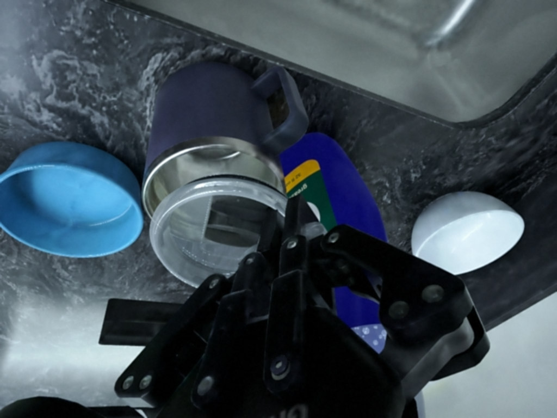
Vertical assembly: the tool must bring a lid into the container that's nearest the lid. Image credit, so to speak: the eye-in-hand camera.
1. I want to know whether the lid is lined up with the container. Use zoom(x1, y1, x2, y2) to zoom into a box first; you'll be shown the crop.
zoom(70, 50, 370, 350)
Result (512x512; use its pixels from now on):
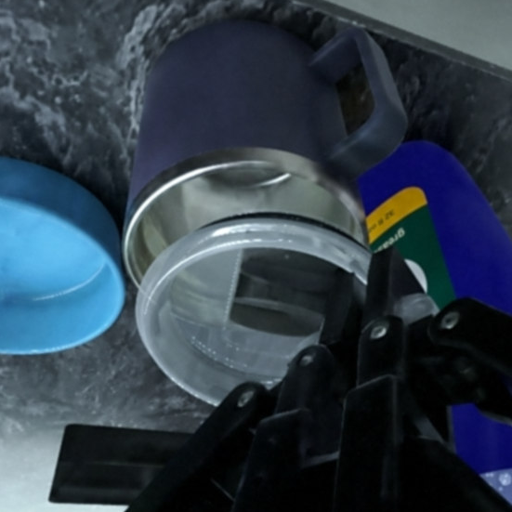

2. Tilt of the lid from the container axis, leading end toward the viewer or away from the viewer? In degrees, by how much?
Away, 7°

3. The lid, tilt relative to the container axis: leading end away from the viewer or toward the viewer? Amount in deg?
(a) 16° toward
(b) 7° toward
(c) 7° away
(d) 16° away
c

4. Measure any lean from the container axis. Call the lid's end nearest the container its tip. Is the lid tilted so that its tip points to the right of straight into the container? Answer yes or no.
yes

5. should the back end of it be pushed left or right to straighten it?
right

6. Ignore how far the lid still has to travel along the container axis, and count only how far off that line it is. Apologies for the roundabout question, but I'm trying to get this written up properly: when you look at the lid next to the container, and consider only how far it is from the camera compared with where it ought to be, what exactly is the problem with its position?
It's too close to the camera

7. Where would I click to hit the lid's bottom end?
[277, 300]

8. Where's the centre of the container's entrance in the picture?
[250, 259]

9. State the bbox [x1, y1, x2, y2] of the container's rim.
[132, 170, 361, 327]

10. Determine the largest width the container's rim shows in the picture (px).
230 px

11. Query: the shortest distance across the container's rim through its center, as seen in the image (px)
157 px

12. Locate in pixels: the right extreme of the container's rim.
[362, 252]

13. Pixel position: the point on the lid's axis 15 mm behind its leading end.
[273, 331]

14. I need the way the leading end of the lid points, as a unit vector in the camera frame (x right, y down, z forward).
[0.00, -0.65, 0.76]

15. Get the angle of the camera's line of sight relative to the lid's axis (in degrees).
44°

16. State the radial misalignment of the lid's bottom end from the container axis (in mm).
9 mm
